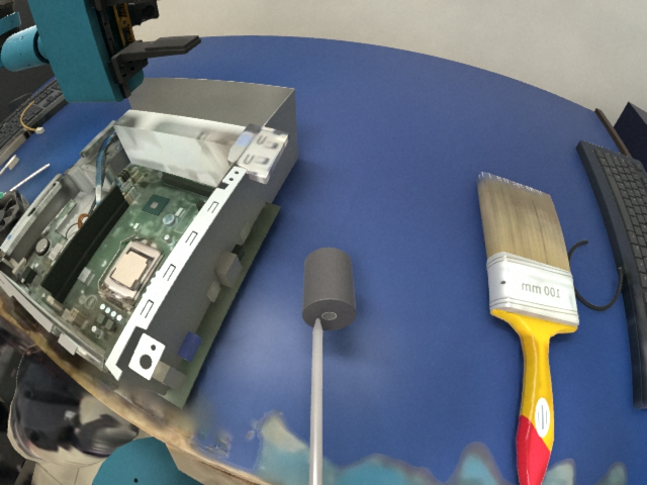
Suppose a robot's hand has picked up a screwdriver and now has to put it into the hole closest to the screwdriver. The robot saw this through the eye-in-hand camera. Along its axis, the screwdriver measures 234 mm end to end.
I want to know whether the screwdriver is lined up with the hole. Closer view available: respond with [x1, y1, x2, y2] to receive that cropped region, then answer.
[270, 270, 380, 380]
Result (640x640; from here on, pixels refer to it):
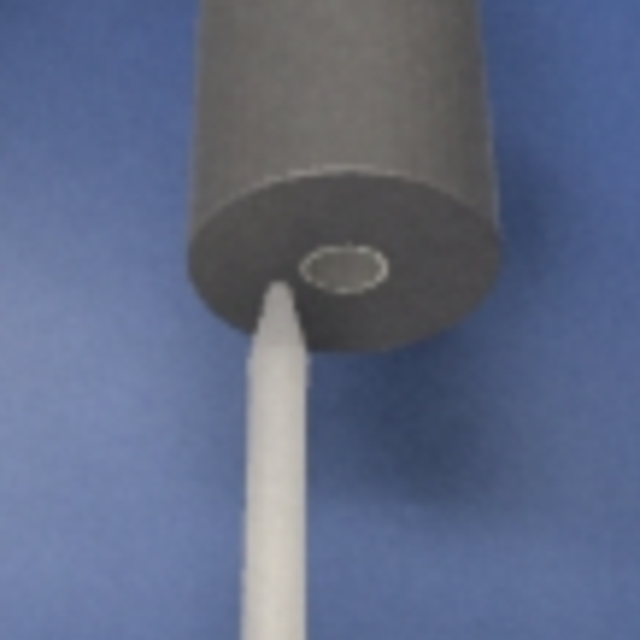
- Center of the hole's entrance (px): (344, 268)
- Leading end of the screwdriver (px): (279, 287)
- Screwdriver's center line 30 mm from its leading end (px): (272, 506)
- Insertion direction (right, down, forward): [-0.01, -0.66, 0.75]
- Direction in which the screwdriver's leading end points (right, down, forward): [0.01, -0.58, 0.81]
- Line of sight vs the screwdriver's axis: 49°
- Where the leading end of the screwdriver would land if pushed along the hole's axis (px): (279, 266)
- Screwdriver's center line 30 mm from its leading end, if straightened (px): (277, 521)
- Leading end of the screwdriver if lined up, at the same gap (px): (344, 289)
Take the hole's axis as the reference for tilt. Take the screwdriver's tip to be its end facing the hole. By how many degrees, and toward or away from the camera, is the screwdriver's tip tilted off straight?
6 degrees, away from the camera.
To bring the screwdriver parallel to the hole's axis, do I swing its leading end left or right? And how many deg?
Left, 1°
